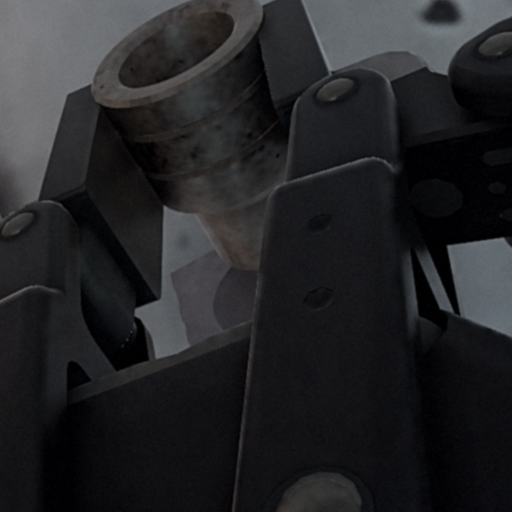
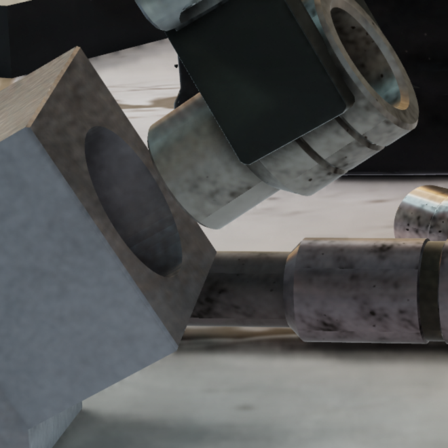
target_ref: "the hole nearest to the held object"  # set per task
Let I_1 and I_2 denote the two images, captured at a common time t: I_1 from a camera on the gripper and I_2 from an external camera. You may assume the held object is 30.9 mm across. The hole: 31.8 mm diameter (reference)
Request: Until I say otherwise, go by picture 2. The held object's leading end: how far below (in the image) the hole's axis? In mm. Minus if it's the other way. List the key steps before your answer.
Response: Leading end at x=184, y=177, hole at x=134, y=201
Gap along the axis ≈ 11.9 mm
Pushed straight in, it lands at x=131, y=207
Its miss has a component of 4.0 px down in the image
Scale that way ≈ 5.36 px/mm
Offset = 4.0 / 5.36 = 0.7 mm
Answer: 0.7
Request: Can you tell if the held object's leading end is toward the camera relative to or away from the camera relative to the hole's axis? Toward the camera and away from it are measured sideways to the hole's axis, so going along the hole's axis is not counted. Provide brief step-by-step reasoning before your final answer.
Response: Picture 2: leading end at x=184, y=177, hole at x=134, y=201
Picture 1: leading end at x=273, y=227, hole at x=285, y=279
Let g be the gap along the axis, d the offset away from picture 2's camera, and s the offset downward in picture 2
s ≈ 0.8 mm
In picture 2 it looks 10.2 mm out along the axis: 0.94 g + 0.35 d = 10.2
In picture 1 it looks 2.8 mm across the axis (right is positive): -0.97 d + 0.26 s = 2.8
Solving: g = 11.8 mm, d = -2.7 mm
Answer: Toward
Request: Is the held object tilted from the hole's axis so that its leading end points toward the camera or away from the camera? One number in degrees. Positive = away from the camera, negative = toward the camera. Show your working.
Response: Leading end at x=184, y=177
30 mm back along its center line: x=314, y=91
If it were straight, that would be at x=321, y=101
The difference has a component of 1.2 px toward the camera
At about 1.54 px/mm, that's 1.2 / 1.54 = 0.8 mm
Its tail end leans asin(0.8 / 30) = 2° that way, so its leading end points away from the camera
Answer: 2
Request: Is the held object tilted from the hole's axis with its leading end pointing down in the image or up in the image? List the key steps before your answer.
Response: Leading end at x=184, y=177
30 mm back along its center line: x=314, y=91
If it were straight, that would be at x=321, y=101
The difference has a component of 12.5 px up in the image
At about 5.54 px/mm, that's 12.5 / 5.54 = 2.3 mm
Its tail end leans asin(2.3 / 30) = 4° that way, so its leading end points down in the image
Answer: Down
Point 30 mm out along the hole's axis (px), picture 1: x=218, y=161
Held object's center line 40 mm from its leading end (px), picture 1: x=179, y=56
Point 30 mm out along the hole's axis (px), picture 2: x=268, y=126
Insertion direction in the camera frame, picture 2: [-0.81, 0.45, 0.37]
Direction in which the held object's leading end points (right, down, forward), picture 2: [-0.77, 0.51, 0.39]
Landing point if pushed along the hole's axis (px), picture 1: x=297, y=272
